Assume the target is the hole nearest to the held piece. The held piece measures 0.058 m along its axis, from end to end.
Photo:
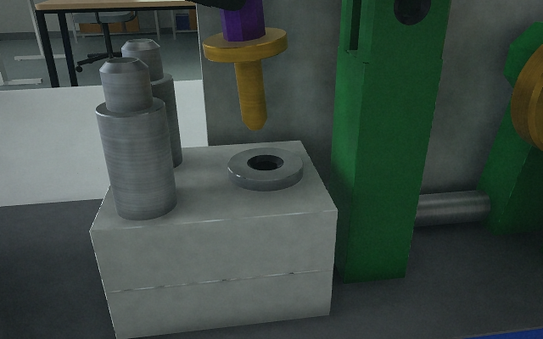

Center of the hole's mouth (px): (265, 162)
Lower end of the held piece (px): (256, 127)
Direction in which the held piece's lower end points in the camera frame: [0.10, 0.86, 0.50]
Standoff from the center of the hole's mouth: 15 mm
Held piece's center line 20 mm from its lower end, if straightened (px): (254, 63)
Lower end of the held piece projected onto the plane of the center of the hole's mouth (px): (257, 168)
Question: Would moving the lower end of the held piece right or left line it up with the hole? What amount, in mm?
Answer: 3 mm right
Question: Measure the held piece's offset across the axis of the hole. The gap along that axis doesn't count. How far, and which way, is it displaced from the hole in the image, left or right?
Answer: 3 mm left
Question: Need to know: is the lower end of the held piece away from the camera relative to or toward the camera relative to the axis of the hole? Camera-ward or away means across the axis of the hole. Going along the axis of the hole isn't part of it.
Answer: Toward
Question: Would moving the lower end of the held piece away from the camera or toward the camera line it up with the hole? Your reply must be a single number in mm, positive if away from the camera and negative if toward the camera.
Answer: 5
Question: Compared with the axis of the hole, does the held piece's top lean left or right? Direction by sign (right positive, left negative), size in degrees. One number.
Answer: -5
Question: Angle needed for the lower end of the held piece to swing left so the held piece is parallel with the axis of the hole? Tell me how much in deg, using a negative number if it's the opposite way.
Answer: 5
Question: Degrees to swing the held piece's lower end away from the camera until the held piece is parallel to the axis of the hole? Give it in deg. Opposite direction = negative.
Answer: -3
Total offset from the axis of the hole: 5 mm
